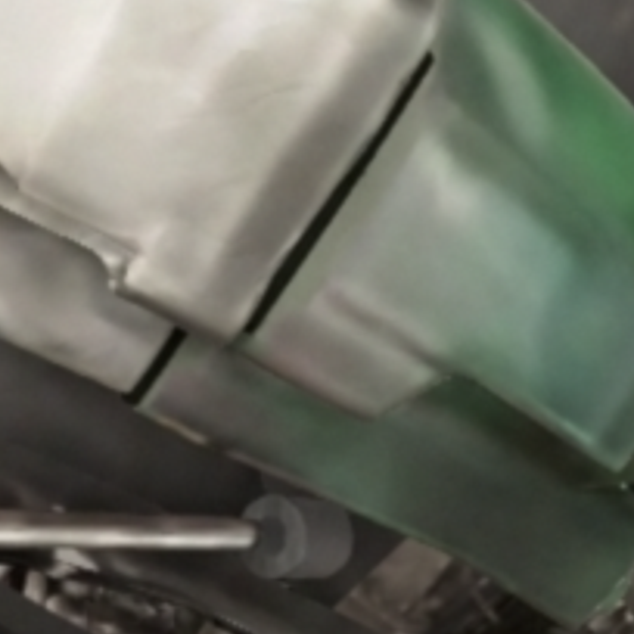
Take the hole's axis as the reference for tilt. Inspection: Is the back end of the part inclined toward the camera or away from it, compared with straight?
The back end is inclined 20.0° away from the camera.

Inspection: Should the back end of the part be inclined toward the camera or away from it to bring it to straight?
The back end should be inclined 20.0° toward the camera.
